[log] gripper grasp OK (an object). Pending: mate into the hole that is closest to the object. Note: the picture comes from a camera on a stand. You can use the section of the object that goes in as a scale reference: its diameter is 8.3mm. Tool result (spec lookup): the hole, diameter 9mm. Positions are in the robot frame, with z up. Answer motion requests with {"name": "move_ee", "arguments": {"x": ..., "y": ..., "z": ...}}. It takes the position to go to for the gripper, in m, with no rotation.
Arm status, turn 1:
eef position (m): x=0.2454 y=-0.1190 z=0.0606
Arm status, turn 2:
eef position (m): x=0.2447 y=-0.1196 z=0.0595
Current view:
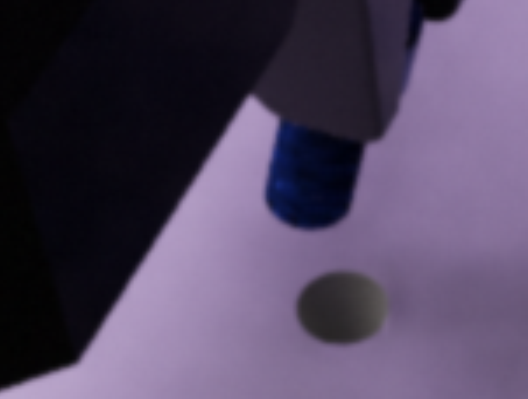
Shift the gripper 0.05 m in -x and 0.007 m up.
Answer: {"name": "move_ee", "arguments": {"x": 0.1947, "y": -0.1196, "z": 0.0665}}
